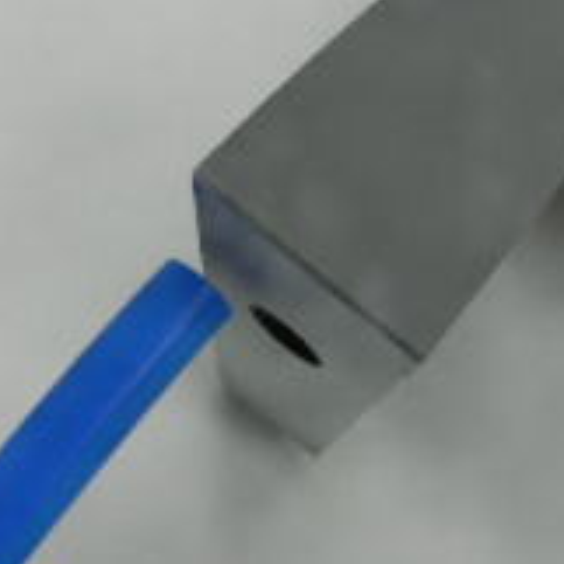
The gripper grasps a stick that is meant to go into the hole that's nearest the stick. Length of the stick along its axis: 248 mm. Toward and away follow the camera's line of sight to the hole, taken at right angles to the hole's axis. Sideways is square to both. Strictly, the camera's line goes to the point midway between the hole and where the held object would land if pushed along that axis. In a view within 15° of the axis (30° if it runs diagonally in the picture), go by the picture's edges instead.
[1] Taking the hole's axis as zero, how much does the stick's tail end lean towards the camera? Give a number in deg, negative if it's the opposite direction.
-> 3.3

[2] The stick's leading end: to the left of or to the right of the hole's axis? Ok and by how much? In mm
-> Left, 9.5 mm

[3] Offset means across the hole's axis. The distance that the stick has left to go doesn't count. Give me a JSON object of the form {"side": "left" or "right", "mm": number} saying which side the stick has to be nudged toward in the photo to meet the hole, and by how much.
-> {"side": "right", "mm": 9.5}

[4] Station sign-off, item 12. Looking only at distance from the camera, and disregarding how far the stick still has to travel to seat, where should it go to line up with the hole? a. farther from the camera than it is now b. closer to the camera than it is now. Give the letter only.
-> a

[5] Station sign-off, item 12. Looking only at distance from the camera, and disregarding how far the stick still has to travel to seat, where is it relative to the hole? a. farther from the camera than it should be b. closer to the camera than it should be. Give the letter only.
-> b
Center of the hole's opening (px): [285, 336]
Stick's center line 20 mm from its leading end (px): [55, 448]
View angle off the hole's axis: 77.7°
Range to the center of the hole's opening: 8.1 cm
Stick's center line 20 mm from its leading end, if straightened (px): [59, 451]
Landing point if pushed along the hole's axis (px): [223, 261]
